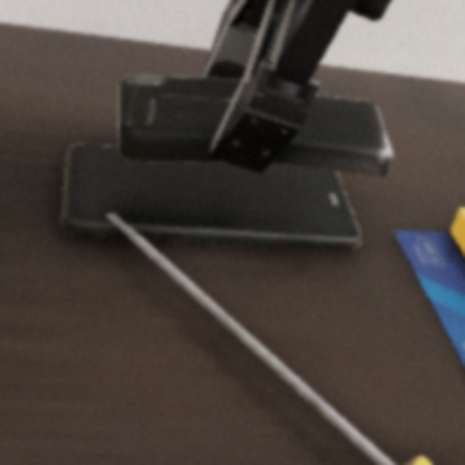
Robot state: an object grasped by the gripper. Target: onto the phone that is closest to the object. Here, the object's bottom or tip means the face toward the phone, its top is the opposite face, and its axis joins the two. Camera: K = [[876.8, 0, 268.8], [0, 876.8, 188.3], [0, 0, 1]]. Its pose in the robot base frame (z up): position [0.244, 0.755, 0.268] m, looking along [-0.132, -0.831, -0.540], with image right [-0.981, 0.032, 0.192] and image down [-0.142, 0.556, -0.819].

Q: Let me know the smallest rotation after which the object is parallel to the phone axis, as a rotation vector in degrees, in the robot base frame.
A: [0, -5, 0]
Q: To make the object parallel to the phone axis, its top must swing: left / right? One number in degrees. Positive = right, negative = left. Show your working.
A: Bottom at (249, 136)
10 mm back along its center line: (251, 118)
If it were straight, that would be at (253, 119)
The difference has a component of 1.7 px left
At about 2.05 px/mm, that's 1.7 / 2.05 = 0.8 mm
Its top leans asin(0.8 / 10) = 5° that way, so its bottom points right
Final answer: 5
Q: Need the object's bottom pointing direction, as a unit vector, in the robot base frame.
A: [-0.08, 0.00, -1.00]
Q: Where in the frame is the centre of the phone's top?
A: (212, 189)
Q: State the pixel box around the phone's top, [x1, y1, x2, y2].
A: [62, 140, 365, 241]
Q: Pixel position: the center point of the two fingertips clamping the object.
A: (226, 130)
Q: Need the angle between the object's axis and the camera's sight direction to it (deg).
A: 60
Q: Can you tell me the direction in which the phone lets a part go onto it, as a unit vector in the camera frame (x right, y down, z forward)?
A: [-0.19, 0.82, 0.54]
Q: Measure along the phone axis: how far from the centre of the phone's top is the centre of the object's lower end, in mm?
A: 35.8 mm
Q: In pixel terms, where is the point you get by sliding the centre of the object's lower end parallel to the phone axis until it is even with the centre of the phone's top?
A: (237, 195)
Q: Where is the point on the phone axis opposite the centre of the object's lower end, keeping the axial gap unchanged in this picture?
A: (224, 130)
